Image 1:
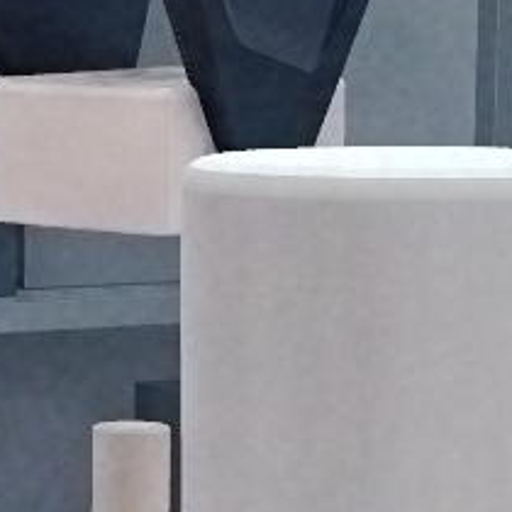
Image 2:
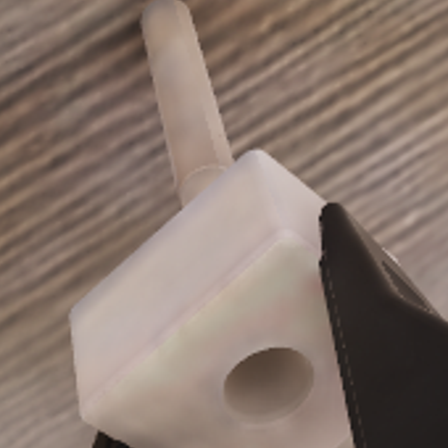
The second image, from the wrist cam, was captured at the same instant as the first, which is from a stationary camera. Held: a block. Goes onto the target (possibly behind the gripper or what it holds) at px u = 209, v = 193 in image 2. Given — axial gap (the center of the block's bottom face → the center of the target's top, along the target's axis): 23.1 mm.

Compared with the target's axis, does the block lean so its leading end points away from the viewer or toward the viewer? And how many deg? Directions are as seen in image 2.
Toward, 1 degree

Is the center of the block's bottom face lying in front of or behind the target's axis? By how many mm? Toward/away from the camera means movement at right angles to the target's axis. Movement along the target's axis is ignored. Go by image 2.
In front, 3.4 mm

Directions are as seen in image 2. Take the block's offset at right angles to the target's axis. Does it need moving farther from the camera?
Yes.

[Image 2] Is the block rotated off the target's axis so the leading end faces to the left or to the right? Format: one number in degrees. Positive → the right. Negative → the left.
-1

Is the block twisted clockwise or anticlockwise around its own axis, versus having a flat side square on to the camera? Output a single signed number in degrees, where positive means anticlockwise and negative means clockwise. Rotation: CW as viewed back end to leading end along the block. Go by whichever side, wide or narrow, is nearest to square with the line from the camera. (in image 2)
29

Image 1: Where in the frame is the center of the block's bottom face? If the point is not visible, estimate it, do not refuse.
x=164, y=219

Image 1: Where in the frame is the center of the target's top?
x=131, y=424

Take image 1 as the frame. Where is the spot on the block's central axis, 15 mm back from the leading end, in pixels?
x=165, y=83

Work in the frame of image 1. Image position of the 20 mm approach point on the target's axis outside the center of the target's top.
x=133, y=246

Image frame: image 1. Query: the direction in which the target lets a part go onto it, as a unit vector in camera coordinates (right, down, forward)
[0.01, 0.98, 0.19]

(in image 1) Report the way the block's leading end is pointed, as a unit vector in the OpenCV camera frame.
[0.02, 0.98, 0.22]

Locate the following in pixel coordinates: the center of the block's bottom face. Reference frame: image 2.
x=239, y=287

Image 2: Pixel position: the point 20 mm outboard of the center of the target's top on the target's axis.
x=234, y=292

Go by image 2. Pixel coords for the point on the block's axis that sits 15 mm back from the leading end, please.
x=266, y=381

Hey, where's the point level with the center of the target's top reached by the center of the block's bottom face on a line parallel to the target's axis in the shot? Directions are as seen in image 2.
x=209, y=172

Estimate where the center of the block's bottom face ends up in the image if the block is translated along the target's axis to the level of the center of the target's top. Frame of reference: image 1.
x=161, y=425
